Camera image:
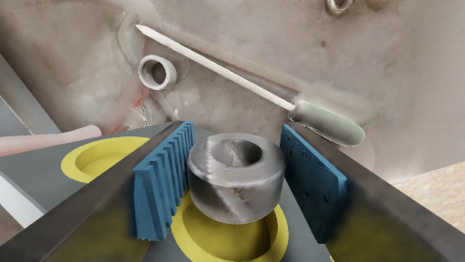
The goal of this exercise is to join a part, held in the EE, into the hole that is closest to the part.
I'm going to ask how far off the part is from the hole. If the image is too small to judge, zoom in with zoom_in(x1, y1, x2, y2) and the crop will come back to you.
zoom_in(140, 102, 300, 262)
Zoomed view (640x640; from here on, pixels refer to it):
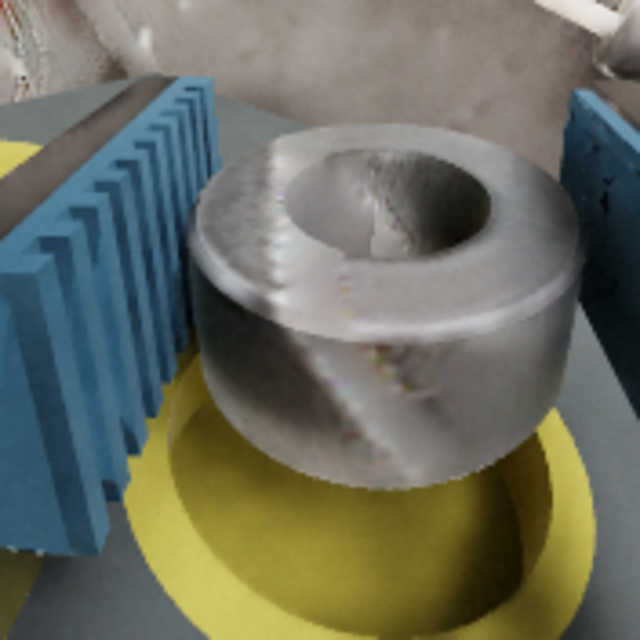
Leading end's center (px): [382, 323]
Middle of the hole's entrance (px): [365, 419]
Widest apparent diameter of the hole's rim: 400 px
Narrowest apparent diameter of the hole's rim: 319 px
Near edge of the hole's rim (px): [310, 623]
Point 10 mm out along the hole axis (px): [385, 349]
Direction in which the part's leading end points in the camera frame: [-0.02, 0.93, 0.38]
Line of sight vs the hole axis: 46°
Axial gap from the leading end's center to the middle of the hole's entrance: 8.2 mm
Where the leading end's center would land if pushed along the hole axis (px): [367, 377]
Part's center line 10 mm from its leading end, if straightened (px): [401, 253]

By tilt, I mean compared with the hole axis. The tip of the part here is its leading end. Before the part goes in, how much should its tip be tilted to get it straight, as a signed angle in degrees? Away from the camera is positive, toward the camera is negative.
-6°

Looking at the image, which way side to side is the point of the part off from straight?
Right

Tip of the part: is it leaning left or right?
Right.

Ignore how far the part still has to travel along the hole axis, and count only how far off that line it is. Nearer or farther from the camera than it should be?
farther

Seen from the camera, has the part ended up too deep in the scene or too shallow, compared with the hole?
Too deep
